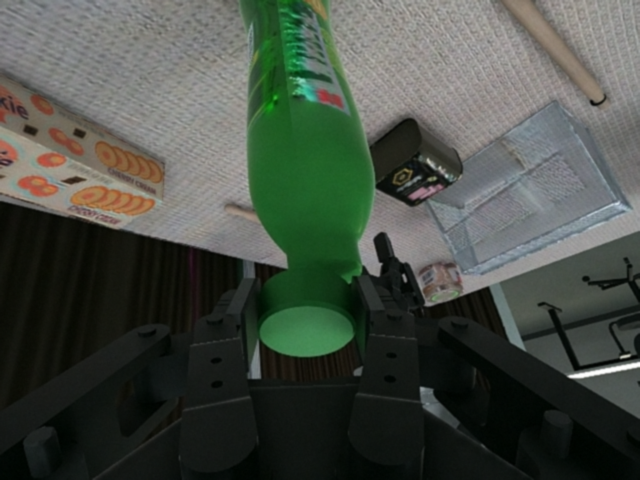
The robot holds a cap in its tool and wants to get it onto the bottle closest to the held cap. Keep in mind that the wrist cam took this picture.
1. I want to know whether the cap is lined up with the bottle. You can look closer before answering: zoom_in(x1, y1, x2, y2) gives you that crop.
zoom_in(200, 200, 380, 380)
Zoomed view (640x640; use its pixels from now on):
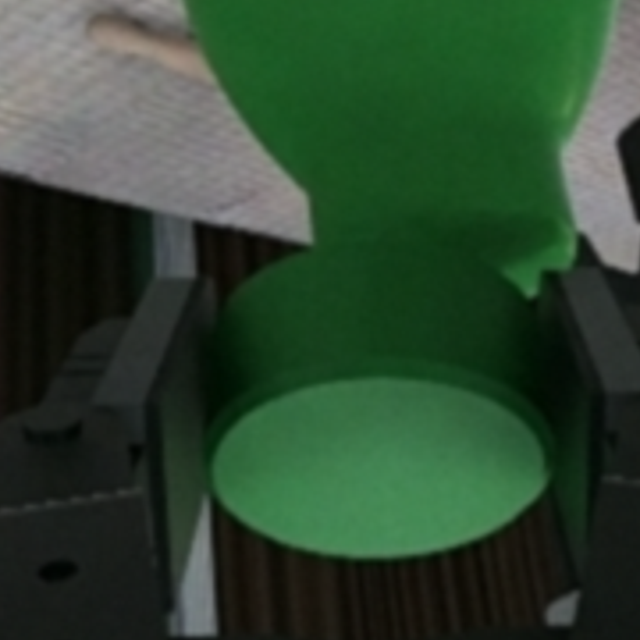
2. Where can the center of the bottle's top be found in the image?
(449, 274)
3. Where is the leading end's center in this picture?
(378, 349)
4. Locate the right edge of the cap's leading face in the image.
(542, 336)
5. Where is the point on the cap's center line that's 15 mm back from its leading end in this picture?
(378, 456)
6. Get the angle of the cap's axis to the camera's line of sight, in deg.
53 degrees
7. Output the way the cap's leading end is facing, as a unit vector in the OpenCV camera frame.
[-0.03, -0.70, 0.72]
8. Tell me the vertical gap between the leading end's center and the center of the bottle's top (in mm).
10 mm
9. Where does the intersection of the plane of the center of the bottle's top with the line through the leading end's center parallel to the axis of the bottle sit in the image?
(369, 273)
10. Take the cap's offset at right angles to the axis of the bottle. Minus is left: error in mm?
-10 mm
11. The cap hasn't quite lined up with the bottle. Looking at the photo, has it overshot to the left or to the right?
It has overshot to the left.
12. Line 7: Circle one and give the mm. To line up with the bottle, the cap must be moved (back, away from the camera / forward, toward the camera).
Back, away from the camera, 4 mm
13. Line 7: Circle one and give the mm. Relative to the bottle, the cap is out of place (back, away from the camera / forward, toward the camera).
Forward, toward the camera, 4 mm
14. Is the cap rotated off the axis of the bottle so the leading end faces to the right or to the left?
right
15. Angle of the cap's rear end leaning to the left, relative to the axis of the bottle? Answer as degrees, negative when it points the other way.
5
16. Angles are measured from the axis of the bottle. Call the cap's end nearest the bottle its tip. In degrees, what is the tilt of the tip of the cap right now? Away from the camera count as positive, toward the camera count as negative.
+17°
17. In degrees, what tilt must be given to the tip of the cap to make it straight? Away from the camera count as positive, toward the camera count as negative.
-17°
